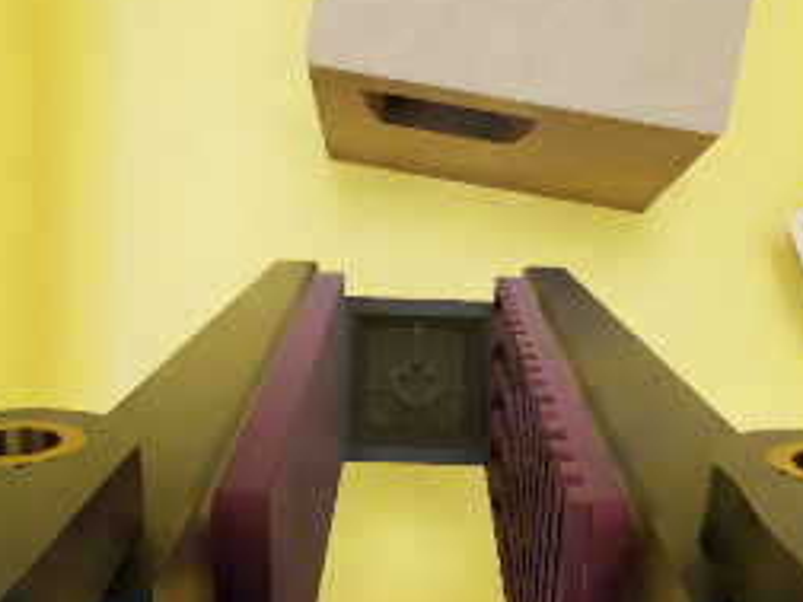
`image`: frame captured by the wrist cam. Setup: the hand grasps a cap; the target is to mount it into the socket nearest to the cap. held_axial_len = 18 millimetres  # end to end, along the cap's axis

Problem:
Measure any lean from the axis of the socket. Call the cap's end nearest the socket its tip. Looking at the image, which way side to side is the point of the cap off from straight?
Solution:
Left

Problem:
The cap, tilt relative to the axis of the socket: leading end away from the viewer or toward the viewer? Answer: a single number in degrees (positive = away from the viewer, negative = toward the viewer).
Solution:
+4.9

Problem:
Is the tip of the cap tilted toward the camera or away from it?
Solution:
away
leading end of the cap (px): [418, 305]
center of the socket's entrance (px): [447, 119]
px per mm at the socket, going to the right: 9.0
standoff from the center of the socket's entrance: 20.6 mm
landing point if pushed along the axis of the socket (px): [450, 118]
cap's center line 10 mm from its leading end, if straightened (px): [403, 393]
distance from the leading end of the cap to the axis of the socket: 0.7 mm
